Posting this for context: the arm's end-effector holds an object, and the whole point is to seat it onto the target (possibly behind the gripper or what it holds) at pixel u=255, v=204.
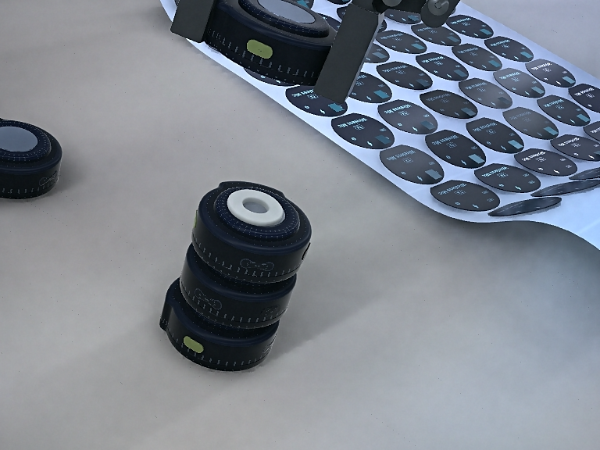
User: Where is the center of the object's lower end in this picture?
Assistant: [265, 56]

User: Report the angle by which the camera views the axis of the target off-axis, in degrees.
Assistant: 58.0 deg

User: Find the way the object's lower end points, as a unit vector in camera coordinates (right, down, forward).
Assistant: [-0.34, 0.84, 0.42]

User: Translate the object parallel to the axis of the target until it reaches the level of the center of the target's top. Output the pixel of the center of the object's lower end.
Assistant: [230, 185]

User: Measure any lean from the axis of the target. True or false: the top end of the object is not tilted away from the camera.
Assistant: False

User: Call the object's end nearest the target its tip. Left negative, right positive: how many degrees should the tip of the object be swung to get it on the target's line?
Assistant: 3.9°

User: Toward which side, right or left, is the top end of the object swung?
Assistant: right

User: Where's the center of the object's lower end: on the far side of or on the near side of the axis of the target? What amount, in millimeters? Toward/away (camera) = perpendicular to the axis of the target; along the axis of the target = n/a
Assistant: far side, 5 mm

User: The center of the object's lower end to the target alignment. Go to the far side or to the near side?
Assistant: near side

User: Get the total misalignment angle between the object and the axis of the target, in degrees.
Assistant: 8.1 deg
